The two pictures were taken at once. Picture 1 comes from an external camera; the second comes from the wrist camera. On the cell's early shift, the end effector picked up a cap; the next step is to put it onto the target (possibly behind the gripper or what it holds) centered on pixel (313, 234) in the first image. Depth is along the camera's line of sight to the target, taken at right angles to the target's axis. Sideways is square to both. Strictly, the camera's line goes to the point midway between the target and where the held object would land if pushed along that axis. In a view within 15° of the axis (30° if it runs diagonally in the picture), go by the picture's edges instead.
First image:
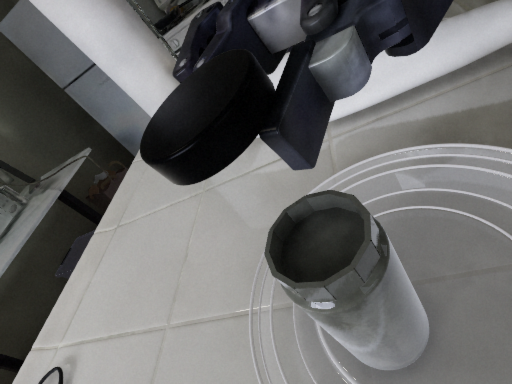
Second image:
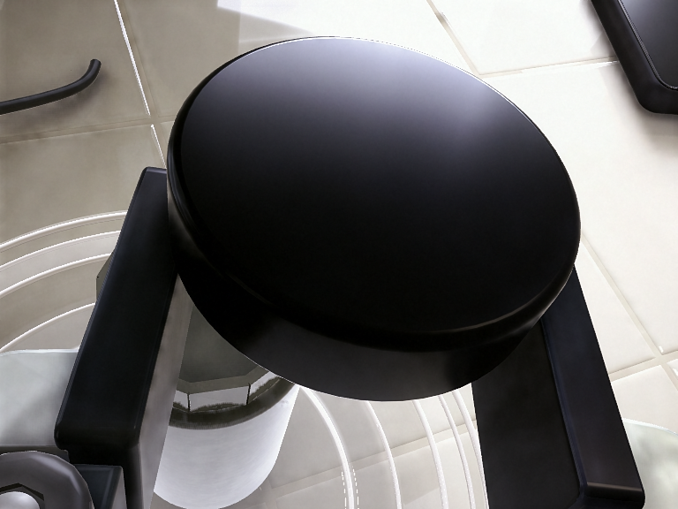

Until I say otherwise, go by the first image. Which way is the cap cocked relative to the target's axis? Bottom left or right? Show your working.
Bottom at (216, 128)
10 mm back along its center line: (195, 106)
If it were straight, that would be at (196, 103)
The difference has a component of 2.5 px left
At about 3.28 px/mm, that's 2.5 / 3.28 = 0.8 mm
Its back end leans asin(0.8 / 10) = 5° that way, so its bottom points right
So: right
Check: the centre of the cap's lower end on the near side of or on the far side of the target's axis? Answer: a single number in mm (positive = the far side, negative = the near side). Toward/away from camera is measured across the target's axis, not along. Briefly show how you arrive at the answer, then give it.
The first image: bottom at (216, 128), target at (313, 234)
The second image: bottom at (361, 229), target at (206, 290)
Let g be the gap along the axis, d the offset away from the first image's camera, and s the offset to the right in the first image
s ≈ -3.1 mm
In the first image it looks 45.5 mm out along the axis: 0.65 g + 0.76 d + 0.02 s = 45.5
In the second image it looks 7.3 mm out along the axis: 0.49 g - 0.64 d - 0.6 s = 7.3
Solving: g = 42.2 mm, d = 23.8 mm
So: 23.8
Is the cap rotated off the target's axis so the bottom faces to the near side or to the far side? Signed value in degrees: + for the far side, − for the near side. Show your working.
If it were straight, the cap would be seen about 68° from end-on
It's seen about 65° from end-on
Its back end leans 68 - 65 = 3° to the near side, so its bottom points to the far side
So: 3
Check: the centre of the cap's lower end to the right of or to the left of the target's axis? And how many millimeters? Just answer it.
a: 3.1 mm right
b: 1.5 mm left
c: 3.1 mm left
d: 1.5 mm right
c
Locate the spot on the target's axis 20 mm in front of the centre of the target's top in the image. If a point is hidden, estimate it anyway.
(286, 199)
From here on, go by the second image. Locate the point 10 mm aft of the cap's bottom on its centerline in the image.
(380, 171)
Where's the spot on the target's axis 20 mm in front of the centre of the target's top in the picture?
(207, 228)
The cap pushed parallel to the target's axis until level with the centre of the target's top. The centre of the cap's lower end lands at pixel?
(312, 364)
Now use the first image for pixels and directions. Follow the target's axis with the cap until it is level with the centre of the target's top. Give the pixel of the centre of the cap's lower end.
(279, 204)
